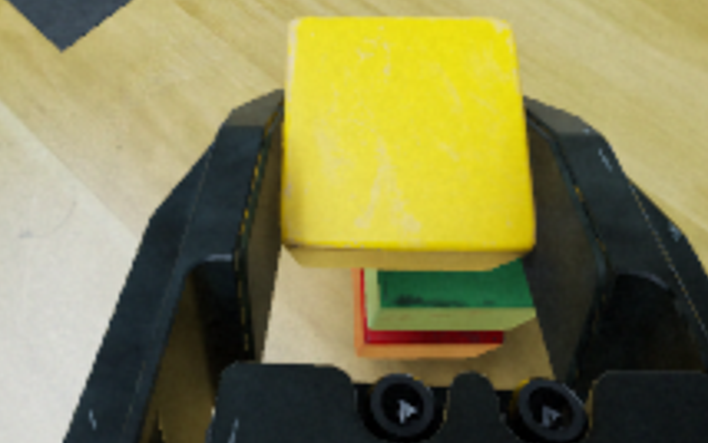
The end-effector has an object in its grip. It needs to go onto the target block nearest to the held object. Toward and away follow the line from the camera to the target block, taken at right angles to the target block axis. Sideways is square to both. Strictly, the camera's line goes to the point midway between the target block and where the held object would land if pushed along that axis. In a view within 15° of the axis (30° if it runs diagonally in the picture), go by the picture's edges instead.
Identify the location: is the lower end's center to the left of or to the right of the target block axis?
Left

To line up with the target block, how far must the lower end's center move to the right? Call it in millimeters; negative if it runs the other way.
18

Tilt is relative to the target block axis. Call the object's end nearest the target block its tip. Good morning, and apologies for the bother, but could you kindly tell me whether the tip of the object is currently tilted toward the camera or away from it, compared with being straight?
Away

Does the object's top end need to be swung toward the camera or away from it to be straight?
The top end needs to be swung away from the camera.

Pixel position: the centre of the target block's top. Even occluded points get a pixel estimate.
(458,219)

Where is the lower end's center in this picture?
(389,175)

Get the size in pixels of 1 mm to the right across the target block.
4.3

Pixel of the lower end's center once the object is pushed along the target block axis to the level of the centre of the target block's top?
(382,198)
